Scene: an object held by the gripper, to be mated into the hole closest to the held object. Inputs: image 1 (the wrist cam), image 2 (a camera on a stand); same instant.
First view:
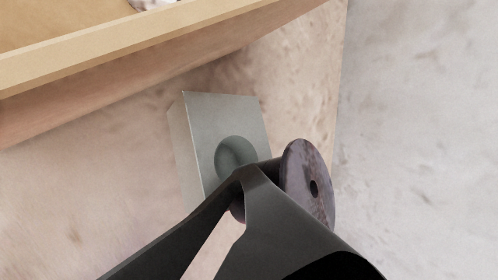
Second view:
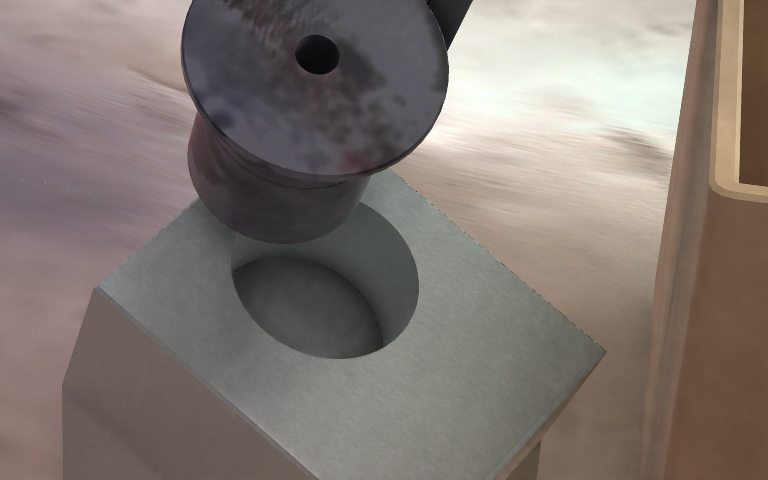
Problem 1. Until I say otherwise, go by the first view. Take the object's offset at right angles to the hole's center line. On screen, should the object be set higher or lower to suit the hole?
higher

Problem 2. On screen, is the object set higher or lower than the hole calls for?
lower

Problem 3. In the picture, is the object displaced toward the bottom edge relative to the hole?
Yes

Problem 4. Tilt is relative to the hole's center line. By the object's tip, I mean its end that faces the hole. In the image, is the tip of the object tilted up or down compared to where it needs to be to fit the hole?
down

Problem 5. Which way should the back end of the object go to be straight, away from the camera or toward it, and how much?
Toward the camera, 7.0 degrees.

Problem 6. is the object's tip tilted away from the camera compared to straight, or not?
no

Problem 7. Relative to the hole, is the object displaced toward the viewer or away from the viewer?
Toward the viewer

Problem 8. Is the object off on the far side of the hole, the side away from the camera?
No
